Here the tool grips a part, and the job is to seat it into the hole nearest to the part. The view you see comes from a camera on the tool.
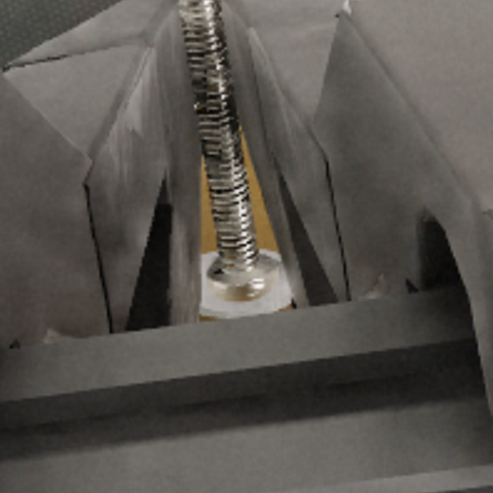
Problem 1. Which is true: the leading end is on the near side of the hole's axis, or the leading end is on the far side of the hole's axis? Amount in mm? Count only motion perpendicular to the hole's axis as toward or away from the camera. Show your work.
Leading end at [244, 293], hole at [237, 281]
Gap along the axis ≈ 1.8 mm
Pushed straight in, it lands at [246, 310]
Its miss has a component of 29.1 px to the near side
Scale that way ≈ 5.2 px/mm
Offset = 29.1 / 5.2 = 5.6 mm
So: Near side, 5.6 mm
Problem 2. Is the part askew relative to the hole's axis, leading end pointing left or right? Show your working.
Leading end at [244, 293]
20 mm back along its center line: [214, 96]
If it were straight, that would be at [230, 100]
The difference has a component of 15.9 px left
At about 10.64 px/mm, that's 15.9 / 10.64 = 1.5 mm
Its back end leans asin(1.5 / 20) = 4° that way, so its leading end points right
So: Right
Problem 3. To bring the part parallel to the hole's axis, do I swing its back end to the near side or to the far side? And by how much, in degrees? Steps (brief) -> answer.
If it were straight, the part would be seen about 60° from end-on
It's seen about 65° from end-on
Its back end leans 65 - 60 = 5° to the far side, so its leading end points to the near side
So: Near side, 5 degrees
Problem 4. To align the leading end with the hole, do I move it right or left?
Left
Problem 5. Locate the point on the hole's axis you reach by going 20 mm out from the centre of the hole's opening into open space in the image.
[223, 97]
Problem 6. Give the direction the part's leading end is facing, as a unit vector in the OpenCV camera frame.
[0.16, 0.98, 0.15]
